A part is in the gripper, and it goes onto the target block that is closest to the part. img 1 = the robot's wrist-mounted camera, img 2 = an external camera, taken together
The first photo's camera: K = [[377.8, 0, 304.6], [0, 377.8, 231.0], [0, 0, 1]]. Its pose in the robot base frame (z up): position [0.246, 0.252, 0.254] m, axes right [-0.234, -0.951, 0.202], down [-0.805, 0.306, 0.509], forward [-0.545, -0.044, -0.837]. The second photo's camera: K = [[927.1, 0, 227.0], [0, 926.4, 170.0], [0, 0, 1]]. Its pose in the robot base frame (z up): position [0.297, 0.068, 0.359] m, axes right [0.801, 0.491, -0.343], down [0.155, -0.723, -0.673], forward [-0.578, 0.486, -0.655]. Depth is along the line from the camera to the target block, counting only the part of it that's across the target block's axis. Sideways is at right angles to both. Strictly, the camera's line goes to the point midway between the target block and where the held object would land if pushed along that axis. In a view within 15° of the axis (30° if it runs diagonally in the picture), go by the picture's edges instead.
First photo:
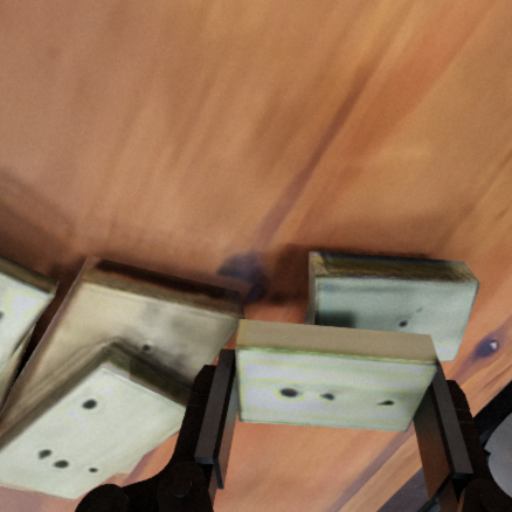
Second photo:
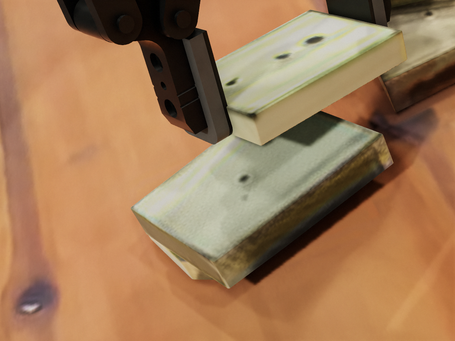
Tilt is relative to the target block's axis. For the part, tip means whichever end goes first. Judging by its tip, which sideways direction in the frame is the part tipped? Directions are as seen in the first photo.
Right

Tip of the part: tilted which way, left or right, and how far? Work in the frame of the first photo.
15° to the right

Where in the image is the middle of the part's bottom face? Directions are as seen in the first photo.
(327, 366)

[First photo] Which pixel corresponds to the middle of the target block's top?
(394, 324)

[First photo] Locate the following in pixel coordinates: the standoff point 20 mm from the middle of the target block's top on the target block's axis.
(417, 364)

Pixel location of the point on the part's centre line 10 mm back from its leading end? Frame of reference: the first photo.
(328, 392)

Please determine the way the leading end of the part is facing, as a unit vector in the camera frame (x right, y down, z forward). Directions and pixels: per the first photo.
[0.03, -0.61, 0.80]

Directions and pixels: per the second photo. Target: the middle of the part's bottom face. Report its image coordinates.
(292, 86)

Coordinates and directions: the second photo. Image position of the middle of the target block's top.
(252, 171)

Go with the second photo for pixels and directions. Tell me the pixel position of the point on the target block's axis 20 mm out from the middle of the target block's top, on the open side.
(232, 129)

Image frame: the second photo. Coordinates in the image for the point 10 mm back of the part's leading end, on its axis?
(286, 59)

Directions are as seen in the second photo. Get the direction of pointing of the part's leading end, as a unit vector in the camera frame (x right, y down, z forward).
[0.25, 0.84, 0.49]

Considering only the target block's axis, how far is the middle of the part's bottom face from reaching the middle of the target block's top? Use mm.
11.1 mm

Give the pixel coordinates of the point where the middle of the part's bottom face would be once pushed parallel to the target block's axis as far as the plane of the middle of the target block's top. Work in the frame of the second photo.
(301, 109)

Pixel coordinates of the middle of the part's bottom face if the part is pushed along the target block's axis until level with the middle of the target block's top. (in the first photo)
(320, 343)
